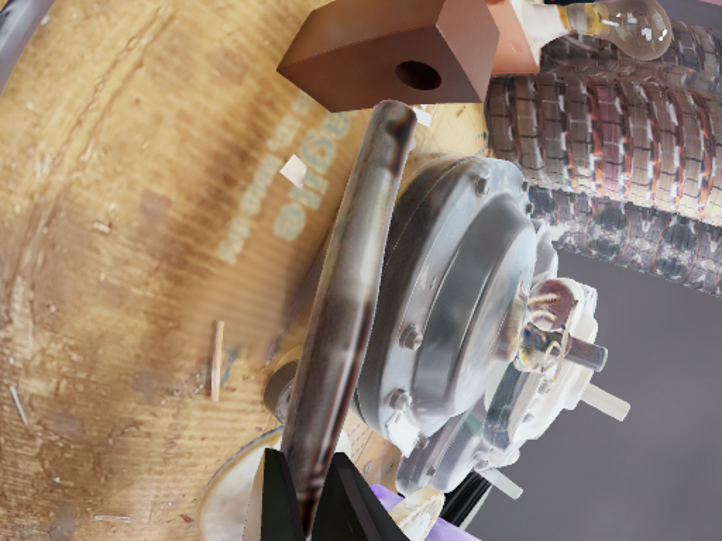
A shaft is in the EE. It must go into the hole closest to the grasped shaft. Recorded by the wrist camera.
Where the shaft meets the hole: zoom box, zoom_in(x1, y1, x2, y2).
zoom_in(200, 0, 540, 340)
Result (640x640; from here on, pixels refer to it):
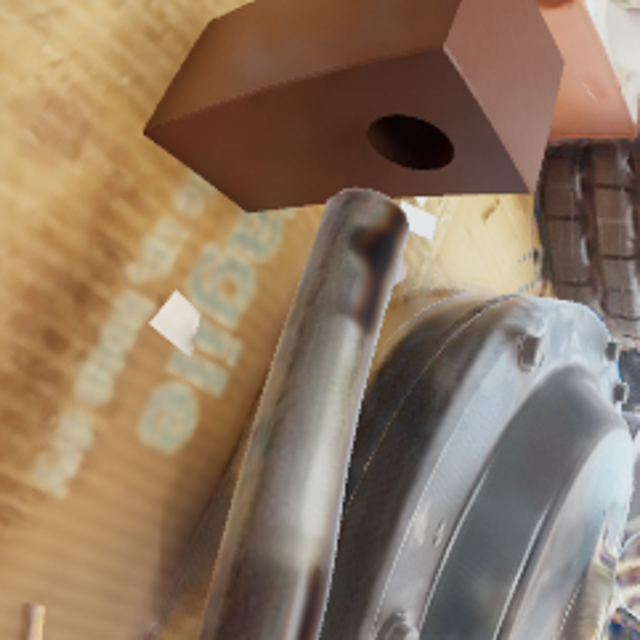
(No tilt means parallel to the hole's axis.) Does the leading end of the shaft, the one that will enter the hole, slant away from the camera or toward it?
away
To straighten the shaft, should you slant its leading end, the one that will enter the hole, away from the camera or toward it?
toward
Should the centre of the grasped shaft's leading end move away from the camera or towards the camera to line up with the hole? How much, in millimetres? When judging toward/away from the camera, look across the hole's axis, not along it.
Away, 1 mm
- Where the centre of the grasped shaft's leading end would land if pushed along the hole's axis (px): (396, 136)
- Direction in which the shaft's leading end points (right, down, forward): [0.24, -0.96, 0.18]
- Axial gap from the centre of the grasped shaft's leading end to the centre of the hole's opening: 16 mm
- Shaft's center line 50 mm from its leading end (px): (292, 506)
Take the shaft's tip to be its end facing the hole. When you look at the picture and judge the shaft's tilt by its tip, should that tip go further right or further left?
The tip should go further right.
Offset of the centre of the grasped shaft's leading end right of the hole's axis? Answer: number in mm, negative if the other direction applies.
-3
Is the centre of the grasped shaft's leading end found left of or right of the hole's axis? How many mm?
Left, 3 mm
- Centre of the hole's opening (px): (410, 143)
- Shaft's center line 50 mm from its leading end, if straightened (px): (260, 502)
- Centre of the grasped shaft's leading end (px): (368, 208)
